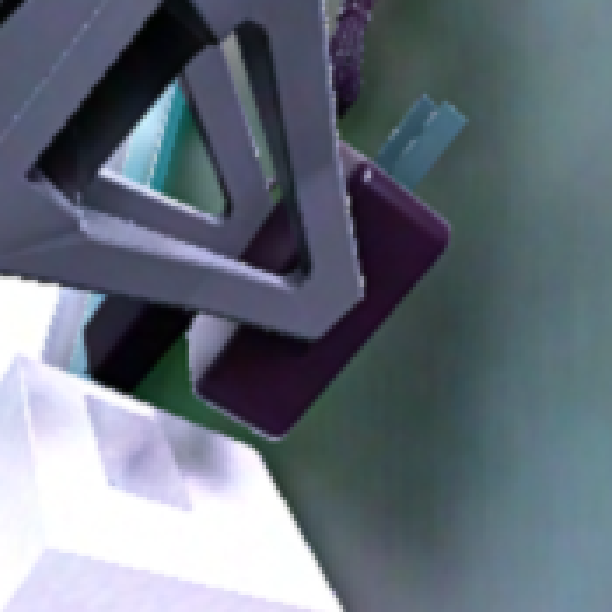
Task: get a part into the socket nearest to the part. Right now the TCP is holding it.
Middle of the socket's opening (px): (137, 450)
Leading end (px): (227, 388)
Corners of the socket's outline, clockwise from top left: (82, 392), (160, 422), (196, 514), (108, 487)
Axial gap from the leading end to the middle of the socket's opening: 27.4 mm
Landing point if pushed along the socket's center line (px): (169, 464)

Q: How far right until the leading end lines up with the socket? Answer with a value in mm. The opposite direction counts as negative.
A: -9.2

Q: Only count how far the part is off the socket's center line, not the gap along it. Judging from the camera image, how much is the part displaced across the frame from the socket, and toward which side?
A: 9.2 mm toward the right

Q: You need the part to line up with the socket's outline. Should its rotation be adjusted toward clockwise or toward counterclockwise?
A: It should be adjusted toward counterclockwise.

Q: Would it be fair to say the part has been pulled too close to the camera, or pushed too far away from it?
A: pushed

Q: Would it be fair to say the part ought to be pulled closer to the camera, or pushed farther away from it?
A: pulled

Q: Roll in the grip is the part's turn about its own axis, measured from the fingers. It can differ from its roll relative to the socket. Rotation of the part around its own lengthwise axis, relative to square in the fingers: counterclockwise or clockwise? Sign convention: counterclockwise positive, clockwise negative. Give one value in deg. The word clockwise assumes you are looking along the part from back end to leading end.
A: -12

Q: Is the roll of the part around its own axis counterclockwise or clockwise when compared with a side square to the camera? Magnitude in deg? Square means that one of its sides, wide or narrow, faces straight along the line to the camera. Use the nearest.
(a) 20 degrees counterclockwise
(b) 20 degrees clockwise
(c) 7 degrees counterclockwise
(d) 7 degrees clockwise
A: a
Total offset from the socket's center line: 10.5 mm
